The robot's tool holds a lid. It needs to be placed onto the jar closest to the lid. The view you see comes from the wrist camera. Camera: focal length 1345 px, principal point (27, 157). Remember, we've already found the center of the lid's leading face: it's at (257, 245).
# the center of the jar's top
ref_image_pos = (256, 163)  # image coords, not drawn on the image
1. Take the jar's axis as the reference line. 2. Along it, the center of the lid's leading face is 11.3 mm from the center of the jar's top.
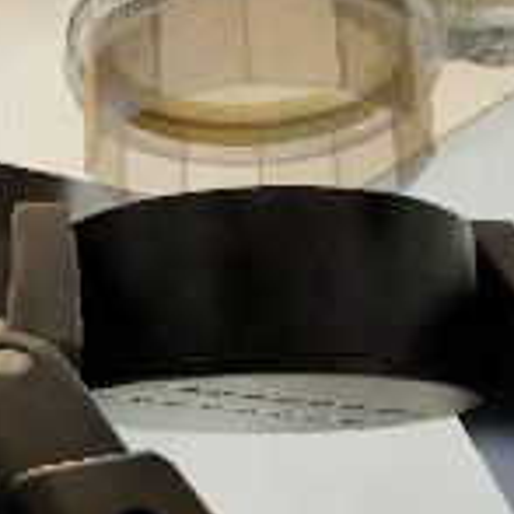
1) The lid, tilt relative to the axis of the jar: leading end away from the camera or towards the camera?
towards
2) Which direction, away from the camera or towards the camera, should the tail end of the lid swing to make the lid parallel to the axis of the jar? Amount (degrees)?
towards, 8 deg
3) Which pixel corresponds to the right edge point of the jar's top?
(436, 154)
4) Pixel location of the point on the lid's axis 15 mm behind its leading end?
(263, 368)
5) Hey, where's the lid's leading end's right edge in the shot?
(470, 238)
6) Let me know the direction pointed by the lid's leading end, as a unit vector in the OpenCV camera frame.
[0.01, -0.95, 0.32]
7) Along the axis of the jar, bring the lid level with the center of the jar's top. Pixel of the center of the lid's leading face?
(253, 162)
